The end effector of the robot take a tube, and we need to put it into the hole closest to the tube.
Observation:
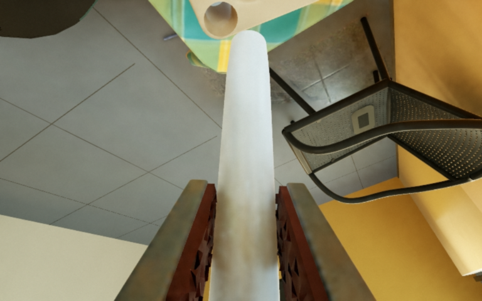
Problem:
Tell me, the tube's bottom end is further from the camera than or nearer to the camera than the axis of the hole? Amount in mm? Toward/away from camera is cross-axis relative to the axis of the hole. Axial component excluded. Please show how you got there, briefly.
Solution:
Leading end at [248, 45], hole at [220, 19]
Gap along the axis ≈ 23.8 mm
Pushed straight in, it lands at [238, 18]
Its miss has a component of 5.1 px further from the camera
Scale that way ≈ 2.09 px/mm
Offset = 5.1 / 2.09 = 2.4 mm
Final answer: 2.4 mm further
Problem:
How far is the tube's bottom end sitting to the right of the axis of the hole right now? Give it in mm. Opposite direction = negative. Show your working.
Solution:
Leading end at [248, 45], hole at [220, 19]
Gap along the axis ≈ 23.8 mm
Pushed straight in, it lands at [238, 18]
Its miss has a component of 17.6 px to the right
Scale that way ≈ 2.1 px/mm
Offset = 17.6 / 2.1 = 8.4 mm
Final answer: 8.4
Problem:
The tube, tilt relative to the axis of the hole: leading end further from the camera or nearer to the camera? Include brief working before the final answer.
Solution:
If it were straight, the tube would be seen about 33° from end-on
It's seen about 39° from end-on
Its rear end leans 39 - 33 = 6° further from the camera, so its leading end points nearer to the camera
Final answer: nearer
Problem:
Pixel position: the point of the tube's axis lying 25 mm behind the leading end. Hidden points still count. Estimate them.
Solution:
[247, 90]
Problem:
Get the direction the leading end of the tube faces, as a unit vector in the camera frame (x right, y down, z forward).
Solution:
[0.03, -0.88, 0.47]
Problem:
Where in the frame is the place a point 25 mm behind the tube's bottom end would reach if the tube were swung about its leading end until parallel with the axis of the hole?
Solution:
[261, 82]
